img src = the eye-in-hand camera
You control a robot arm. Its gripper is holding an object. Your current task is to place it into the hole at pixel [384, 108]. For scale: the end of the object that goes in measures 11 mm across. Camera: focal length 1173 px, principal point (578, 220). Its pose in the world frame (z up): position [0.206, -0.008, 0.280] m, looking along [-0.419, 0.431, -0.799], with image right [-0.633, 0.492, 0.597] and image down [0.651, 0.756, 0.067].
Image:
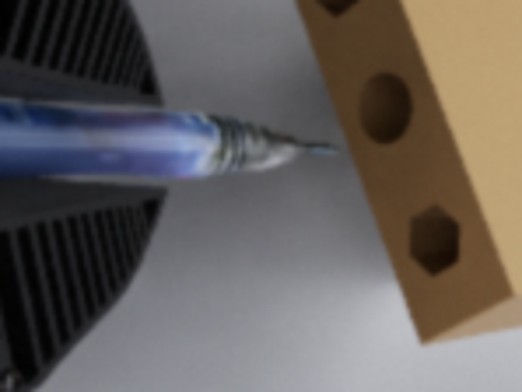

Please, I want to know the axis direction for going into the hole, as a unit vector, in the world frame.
[-0.72, 0.60, -0.34]

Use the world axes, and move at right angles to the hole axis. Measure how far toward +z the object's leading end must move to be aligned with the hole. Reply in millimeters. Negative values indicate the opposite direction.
9.4

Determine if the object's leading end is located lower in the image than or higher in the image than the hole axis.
Lower

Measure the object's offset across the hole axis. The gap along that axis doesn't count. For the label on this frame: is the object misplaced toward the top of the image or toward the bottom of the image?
Bottom

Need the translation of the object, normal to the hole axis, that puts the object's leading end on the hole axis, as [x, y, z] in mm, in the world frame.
[-7.8, -4.0, 9.4]

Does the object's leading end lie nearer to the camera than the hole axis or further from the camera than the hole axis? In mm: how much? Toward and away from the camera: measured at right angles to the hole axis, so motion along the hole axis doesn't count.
Further, 9.9 mm

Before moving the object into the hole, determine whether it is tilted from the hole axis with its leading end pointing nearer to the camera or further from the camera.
Nearer

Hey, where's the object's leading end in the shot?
(338, 149)

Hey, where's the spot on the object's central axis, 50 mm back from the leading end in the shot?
(82, 141)

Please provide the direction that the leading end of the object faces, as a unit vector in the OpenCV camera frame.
[0.65, -0.02, 0.76]

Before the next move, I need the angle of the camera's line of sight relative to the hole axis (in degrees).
43°

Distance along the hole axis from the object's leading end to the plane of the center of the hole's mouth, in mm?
1.9 mm

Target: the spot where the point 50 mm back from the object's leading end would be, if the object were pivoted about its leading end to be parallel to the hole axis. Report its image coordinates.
(104, 145)

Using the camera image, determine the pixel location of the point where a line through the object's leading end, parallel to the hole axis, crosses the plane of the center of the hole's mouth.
(345, 150)

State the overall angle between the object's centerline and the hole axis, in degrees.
7°
